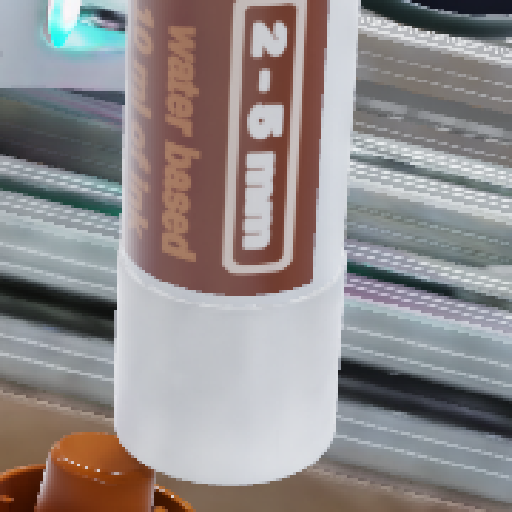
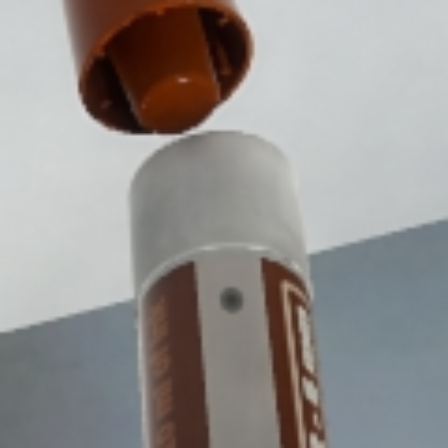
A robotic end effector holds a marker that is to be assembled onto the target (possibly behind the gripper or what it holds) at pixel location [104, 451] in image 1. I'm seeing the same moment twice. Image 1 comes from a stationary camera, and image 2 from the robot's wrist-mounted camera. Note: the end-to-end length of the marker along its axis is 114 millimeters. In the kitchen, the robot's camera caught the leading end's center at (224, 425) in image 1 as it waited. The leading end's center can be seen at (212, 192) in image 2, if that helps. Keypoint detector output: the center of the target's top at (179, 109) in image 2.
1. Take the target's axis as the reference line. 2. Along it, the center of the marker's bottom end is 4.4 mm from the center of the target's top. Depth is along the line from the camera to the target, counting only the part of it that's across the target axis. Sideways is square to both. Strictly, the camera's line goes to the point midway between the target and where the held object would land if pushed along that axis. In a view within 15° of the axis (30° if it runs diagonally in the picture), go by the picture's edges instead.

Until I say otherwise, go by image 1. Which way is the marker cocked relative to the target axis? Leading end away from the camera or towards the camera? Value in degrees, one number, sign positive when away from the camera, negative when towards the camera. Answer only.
+9
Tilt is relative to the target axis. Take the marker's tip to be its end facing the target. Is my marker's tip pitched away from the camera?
Yes.
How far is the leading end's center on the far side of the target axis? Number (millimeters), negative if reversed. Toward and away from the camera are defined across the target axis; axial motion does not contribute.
-0.4
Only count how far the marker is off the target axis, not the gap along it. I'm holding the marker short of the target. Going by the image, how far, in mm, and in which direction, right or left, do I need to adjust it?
9.1 mm, left
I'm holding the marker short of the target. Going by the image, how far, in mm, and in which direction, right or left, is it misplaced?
9.1 mm, right
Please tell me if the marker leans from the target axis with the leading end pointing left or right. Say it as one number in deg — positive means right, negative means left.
+7
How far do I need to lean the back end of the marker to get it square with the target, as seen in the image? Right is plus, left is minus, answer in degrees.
7°
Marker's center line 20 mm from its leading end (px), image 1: (234, 208)
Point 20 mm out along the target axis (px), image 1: (147, 224)
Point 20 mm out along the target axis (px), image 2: (230, 255)
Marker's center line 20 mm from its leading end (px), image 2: (225, 335)
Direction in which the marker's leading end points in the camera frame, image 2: [0.02, -0.84, 0.55]
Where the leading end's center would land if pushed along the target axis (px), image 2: (201, 161)
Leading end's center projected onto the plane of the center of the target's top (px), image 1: (214, 474)
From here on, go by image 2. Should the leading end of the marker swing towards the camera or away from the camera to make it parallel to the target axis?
Towards
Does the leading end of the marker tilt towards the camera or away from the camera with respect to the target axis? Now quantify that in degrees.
Away, 7°
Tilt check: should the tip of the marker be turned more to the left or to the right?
left
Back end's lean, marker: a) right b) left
b
